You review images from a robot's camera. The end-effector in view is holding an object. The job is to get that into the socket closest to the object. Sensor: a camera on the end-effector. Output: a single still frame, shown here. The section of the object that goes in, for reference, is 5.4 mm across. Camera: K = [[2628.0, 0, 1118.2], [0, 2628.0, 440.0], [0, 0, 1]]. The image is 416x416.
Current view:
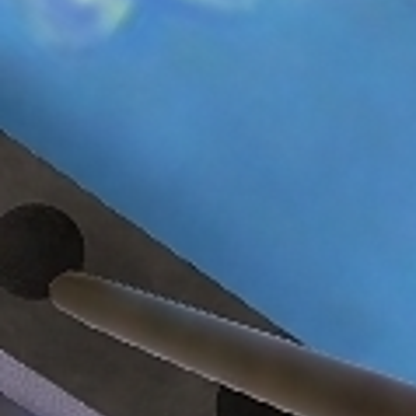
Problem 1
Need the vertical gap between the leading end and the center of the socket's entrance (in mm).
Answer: 11.3
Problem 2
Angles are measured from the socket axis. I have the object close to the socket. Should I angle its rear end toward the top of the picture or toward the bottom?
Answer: Top
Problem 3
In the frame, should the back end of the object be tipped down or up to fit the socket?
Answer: up
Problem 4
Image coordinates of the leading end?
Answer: [64, 289]
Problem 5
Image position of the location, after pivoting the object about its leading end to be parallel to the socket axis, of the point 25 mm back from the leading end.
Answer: [154, 311]
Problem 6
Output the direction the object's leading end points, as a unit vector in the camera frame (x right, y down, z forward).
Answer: [-0.61, -0.16, 0.77]
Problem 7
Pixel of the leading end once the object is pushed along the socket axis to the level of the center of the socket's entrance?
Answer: [27, 280]
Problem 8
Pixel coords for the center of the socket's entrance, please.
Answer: [36, 251]
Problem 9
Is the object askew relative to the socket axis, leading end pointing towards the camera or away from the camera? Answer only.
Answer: Away
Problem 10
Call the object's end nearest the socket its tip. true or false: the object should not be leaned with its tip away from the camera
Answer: true
